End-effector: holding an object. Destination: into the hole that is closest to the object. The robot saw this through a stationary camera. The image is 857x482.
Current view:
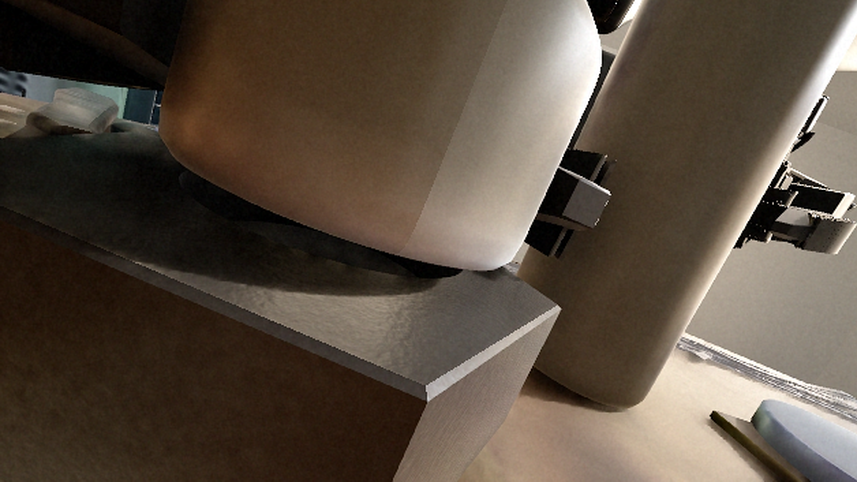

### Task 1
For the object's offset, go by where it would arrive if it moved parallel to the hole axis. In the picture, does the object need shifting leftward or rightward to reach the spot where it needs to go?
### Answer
It needs shifting leftward.
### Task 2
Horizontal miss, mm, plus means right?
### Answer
2.5 mm
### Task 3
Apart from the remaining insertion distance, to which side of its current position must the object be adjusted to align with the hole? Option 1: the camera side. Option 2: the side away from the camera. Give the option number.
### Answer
2
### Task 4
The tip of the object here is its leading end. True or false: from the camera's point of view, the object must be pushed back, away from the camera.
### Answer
True
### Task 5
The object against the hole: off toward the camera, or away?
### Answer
toward the camera
